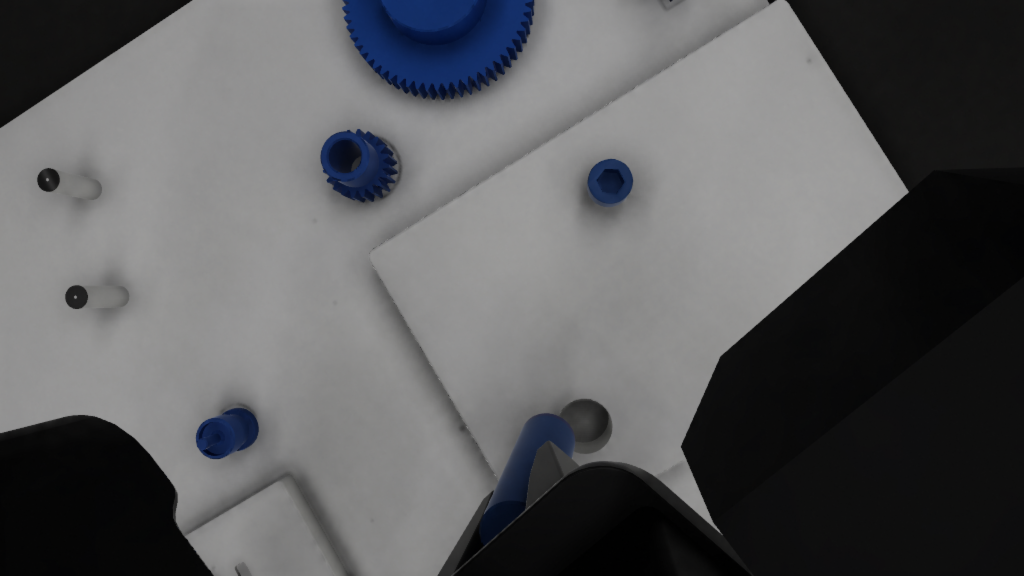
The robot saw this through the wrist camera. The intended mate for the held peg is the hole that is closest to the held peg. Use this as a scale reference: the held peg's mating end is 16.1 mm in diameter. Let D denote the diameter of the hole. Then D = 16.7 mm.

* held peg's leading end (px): (548, 438)
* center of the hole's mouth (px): (584, 426)
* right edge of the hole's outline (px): (612, 426)
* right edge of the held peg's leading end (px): (575, 440)
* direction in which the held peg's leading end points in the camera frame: [0.20, -0.17, 0.96]
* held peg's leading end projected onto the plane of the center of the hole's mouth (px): (548, 429)

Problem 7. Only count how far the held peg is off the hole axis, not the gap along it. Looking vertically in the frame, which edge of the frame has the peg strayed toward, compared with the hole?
The bottom edge

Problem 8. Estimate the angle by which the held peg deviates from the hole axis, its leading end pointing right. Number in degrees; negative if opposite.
6.9

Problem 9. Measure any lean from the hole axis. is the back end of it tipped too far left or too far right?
left

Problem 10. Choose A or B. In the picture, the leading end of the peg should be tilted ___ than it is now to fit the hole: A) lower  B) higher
A
